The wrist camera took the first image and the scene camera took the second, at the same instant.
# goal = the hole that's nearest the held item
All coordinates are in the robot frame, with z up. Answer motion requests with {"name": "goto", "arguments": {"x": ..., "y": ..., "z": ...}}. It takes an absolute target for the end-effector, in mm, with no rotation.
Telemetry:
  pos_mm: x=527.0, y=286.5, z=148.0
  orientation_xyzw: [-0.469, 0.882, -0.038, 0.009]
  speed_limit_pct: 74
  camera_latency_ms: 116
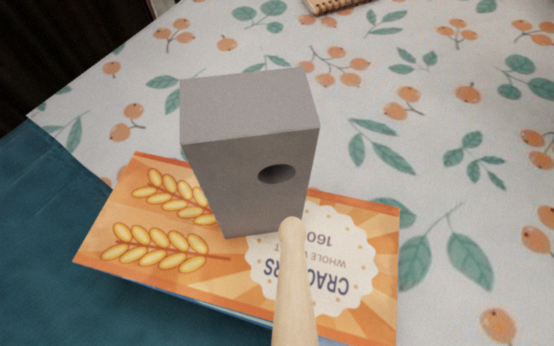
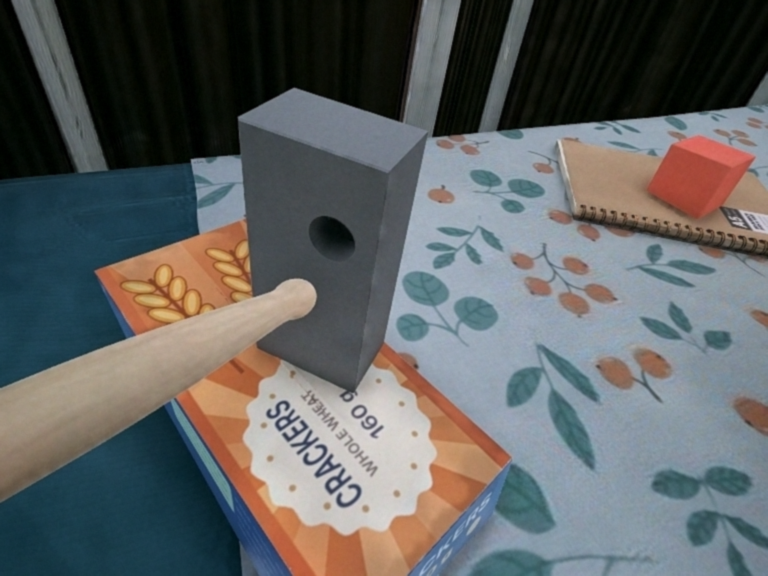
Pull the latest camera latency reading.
116 ms
